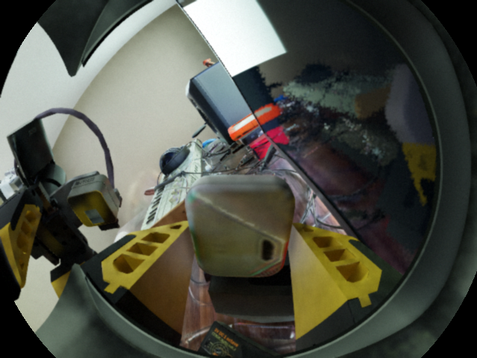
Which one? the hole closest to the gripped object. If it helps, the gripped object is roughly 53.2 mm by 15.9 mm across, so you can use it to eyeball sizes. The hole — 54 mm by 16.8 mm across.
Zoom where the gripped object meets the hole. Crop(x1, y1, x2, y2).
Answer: crop(140, 78, 420, 358)
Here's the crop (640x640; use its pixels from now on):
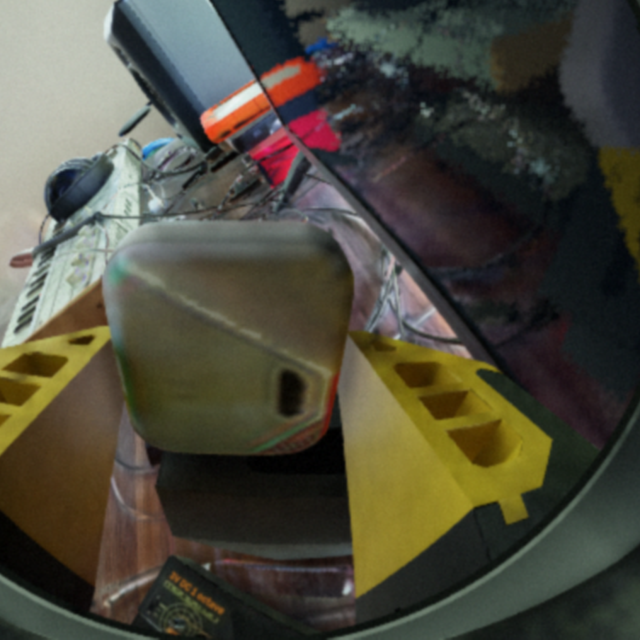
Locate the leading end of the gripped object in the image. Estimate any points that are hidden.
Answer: [229, 438]
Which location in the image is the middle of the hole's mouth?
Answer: [337, 450]
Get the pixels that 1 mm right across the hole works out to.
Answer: 3.2
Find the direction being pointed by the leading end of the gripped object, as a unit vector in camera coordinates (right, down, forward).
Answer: [0.01, 0.93, 0.38]
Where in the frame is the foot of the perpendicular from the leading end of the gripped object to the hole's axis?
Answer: [340, 442]
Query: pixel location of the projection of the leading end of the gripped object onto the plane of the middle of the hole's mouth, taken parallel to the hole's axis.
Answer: [229, 445]
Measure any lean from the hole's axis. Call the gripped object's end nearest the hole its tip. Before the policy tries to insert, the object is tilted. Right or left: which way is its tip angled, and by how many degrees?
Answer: Right, 3 degrees
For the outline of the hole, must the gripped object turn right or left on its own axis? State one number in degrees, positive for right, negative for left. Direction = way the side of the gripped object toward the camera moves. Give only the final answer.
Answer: -3
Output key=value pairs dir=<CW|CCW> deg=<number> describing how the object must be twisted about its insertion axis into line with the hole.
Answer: dir=CW deg=3
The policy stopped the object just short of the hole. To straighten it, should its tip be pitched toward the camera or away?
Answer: Its tip should be pitched away from the camera.
